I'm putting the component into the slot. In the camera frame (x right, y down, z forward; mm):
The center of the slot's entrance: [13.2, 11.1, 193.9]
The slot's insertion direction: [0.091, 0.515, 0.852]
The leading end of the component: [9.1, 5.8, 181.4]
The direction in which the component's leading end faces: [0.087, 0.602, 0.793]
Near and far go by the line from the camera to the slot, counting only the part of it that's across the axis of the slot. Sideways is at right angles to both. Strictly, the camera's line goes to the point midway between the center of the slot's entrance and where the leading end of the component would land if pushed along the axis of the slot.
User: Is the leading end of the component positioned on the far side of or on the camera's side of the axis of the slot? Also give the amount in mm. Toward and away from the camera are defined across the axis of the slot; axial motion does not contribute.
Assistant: Camera's side, 2 mm
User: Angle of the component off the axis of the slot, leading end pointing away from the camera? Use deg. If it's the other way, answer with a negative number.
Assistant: -6.0
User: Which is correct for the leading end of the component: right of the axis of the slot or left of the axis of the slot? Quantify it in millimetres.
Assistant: Left, 3 mm
